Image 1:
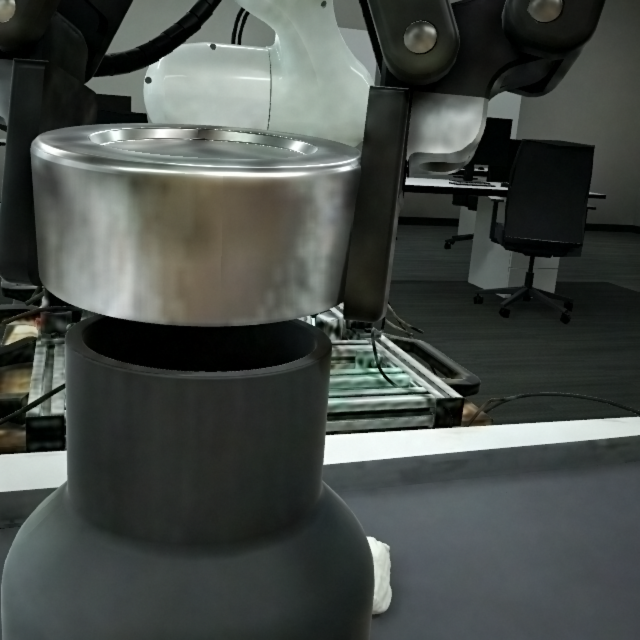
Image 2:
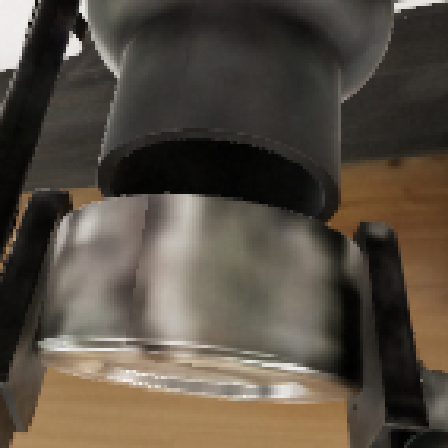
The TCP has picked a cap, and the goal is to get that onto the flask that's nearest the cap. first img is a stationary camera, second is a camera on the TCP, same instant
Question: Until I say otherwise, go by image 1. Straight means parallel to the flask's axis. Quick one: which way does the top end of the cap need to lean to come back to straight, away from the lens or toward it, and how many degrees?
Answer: Away from the lens, 5.5°
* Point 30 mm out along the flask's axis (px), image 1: (207, 169)
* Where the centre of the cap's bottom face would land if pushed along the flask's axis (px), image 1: (202, 333)
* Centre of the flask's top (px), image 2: (216, 197)
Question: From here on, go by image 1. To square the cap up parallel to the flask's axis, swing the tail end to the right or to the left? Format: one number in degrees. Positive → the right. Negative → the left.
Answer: 1.0
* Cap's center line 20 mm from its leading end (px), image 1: (206, 161)
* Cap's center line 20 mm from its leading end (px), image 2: (197, 360)
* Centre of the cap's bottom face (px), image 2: (209, 250)
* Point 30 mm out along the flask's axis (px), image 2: (198, 350)
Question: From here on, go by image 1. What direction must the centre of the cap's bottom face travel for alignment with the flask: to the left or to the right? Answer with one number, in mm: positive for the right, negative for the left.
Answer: 0.0
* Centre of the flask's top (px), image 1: (202, 334)
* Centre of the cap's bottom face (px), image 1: (204, 273)
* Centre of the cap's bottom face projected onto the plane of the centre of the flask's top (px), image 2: (215, 197)
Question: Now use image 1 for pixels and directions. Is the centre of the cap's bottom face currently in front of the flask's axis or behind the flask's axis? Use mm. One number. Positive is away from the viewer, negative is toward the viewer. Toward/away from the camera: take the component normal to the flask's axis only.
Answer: 0.3
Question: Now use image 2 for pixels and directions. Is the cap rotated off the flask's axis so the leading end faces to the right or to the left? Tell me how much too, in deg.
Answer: Left, 0.6°
